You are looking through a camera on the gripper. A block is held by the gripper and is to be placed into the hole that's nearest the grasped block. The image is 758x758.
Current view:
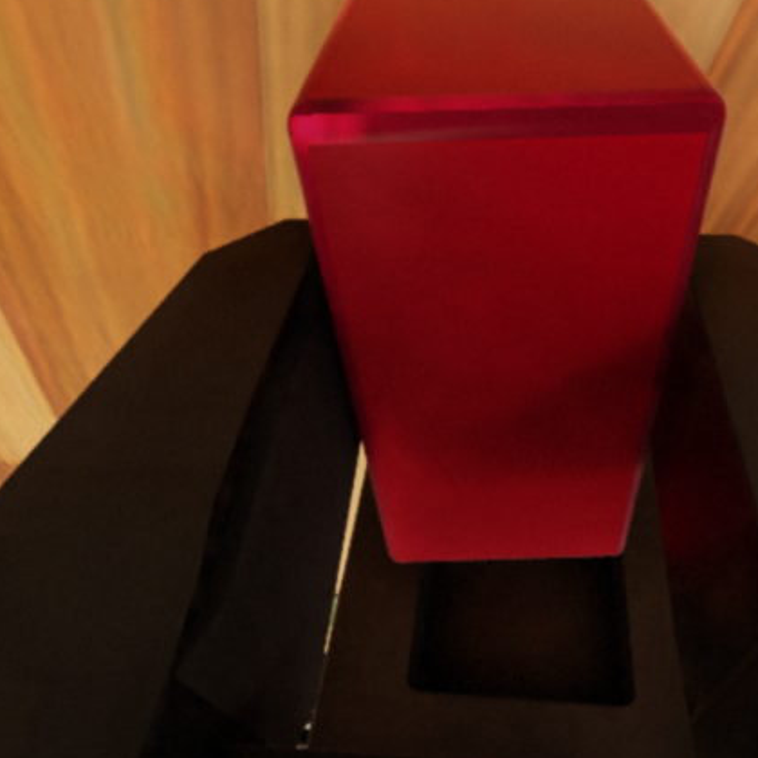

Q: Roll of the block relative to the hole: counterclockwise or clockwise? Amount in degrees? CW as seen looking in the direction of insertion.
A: Counterclockwise, 5°
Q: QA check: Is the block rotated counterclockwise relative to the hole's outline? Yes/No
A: Yes
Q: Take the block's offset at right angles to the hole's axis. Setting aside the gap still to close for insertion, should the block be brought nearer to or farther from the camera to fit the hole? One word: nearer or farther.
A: nearer
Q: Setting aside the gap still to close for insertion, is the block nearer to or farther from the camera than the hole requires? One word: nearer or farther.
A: farther
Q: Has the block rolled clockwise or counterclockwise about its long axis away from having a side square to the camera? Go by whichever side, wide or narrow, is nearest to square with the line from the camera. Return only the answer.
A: Counterclockwise
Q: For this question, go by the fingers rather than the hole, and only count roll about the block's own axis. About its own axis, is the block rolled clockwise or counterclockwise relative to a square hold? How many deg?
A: Counterclockwise, 4°
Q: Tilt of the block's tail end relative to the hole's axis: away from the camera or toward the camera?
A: Away
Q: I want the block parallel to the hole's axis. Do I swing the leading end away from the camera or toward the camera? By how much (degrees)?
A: Away, 5°
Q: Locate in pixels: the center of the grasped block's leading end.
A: [501, 453]
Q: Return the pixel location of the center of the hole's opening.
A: [522, 567]
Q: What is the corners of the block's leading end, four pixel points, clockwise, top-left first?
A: [407, 371], [587, 365], [625, 560], [389, 568]
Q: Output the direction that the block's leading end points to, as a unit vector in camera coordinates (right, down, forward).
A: [0.02, 0.78, 0.62]
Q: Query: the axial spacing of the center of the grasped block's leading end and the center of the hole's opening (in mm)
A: 16.1 mm
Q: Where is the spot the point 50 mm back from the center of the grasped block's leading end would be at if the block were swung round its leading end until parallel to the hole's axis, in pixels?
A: [496, 162]
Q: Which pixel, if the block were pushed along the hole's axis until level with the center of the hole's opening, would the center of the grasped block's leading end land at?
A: [502, 504]
